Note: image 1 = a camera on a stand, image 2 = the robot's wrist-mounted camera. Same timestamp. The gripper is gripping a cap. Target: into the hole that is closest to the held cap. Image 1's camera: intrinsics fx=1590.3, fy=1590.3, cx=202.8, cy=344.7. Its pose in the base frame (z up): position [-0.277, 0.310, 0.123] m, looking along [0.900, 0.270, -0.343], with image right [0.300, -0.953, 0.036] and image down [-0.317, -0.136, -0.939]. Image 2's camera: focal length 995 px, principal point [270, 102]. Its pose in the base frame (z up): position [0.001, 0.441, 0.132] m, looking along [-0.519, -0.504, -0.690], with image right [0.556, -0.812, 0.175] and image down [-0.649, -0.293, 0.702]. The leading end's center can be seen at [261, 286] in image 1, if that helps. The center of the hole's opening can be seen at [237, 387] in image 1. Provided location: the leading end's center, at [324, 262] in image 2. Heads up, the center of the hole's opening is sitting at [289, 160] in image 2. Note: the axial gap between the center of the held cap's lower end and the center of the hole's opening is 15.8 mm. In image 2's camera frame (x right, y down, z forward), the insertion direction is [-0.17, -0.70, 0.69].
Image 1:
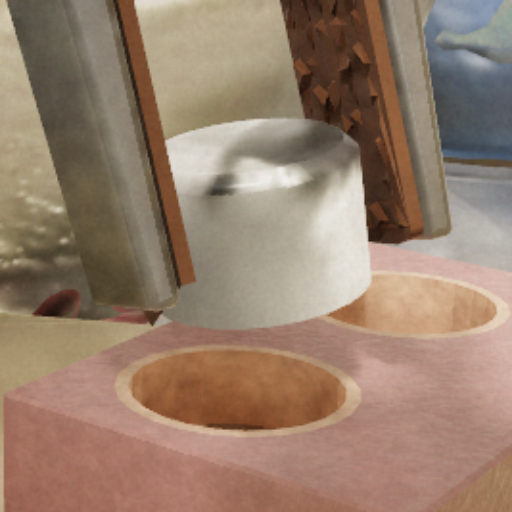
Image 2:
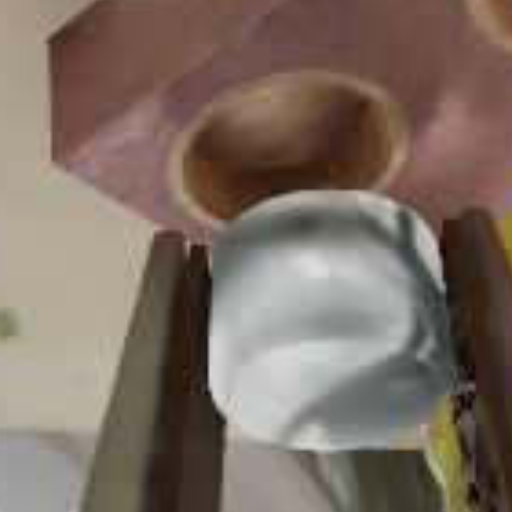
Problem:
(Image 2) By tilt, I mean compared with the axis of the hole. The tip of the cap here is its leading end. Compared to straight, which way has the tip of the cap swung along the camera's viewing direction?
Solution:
Away from the camera
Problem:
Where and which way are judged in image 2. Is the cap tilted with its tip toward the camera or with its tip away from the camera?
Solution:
It's tilted 2° with its tip away from the camera.
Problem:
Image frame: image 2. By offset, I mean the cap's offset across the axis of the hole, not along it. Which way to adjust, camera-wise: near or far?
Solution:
Near.
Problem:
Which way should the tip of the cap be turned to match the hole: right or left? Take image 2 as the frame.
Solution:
Left
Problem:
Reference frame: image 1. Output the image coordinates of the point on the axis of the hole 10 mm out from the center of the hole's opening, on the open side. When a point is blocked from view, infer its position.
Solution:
[240, 320]
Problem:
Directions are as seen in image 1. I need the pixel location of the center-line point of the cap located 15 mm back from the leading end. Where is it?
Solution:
[249, 181]
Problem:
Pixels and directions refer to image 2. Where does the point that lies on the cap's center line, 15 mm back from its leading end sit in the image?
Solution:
[330, 362]
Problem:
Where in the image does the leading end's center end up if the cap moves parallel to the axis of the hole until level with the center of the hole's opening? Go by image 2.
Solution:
[301, 172]
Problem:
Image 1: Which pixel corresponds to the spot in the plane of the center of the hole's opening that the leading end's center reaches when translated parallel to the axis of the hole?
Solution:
[256, 394]
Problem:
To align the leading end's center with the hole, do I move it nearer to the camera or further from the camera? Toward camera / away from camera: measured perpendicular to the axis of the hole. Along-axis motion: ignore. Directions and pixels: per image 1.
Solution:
Further
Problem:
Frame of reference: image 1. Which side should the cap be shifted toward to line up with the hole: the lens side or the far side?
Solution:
the far side
